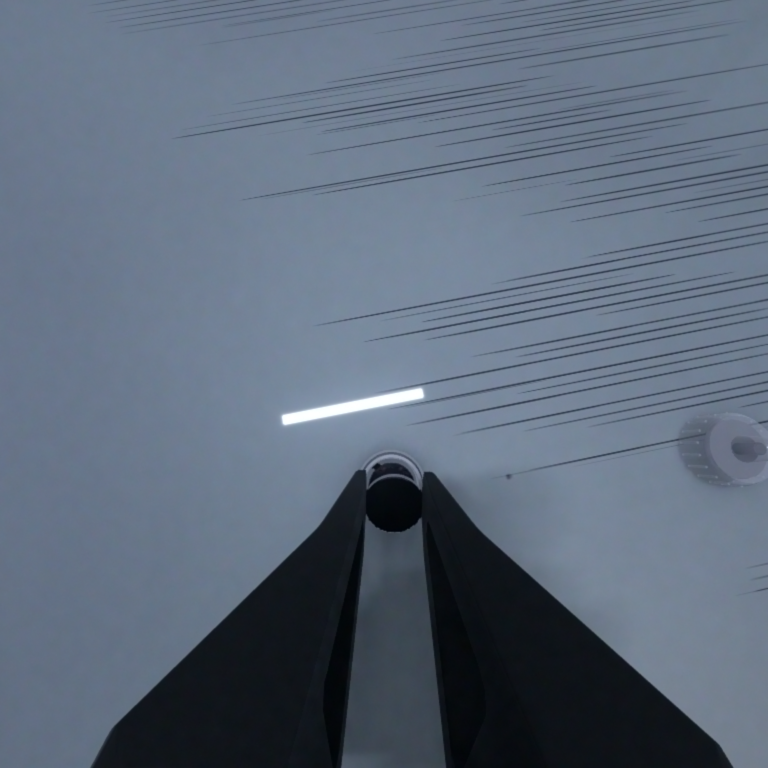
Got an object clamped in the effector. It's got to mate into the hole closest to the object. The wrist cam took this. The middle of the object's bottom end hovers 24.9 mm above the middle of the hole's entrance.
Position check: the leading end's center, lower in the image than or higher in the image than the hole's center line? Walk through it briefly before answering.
Leading end at (393, 500), hole at (391, 486)
Gap along the axis ≈ 24.9 mm
Pushed straight in, it lands at (392, 491)
Its miss has a component of 4.9 px toward the bottom of the picture
Scale that way ≈ 2.53 px/mm
Offset = 4.9 / 2.53 = 1.9 mm
So: lower
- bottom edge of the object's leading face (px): (393, 527)
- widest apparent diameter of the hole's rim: 56 px
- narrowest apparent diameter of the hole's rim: 54 px
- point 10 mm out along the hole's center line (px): (391, 489)
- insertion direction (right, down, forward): [0.01, 0.19, 0.98]
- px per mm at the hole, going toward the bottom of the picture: 2.5
